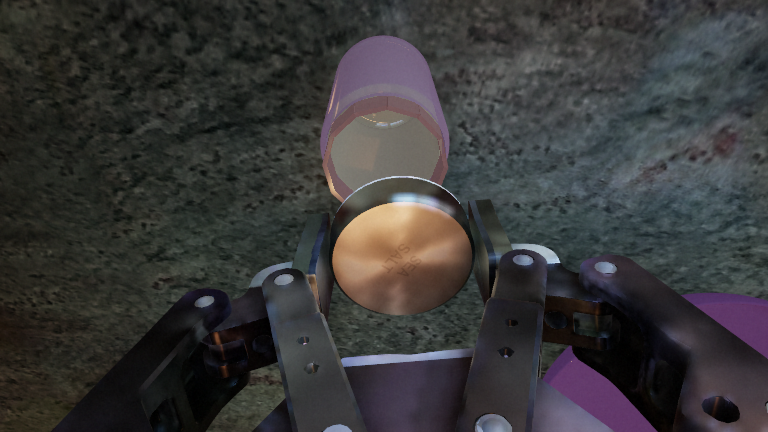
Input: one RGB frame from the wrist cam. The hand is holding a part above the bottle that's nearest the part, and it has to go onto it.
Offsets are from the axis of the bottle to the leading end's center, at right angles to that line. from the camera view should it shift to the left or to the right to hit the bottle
to the left

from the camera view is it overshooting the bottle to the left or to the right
to the right

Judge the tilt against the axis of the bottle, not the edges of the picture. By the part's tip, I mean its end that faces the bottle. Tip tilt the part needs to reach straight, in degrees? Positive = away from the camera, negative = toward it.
+2°

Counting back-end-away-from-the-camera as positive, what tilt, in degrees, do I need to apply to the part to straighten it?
-2 degrees

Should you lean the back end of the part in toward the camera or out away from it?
toward

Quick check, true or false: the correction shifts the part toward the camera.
True

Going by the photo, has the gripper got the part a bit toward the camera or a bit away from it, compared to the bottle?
A bit away from the camera, 23.6 mm.

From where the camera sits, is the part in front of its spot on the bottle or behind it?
behind
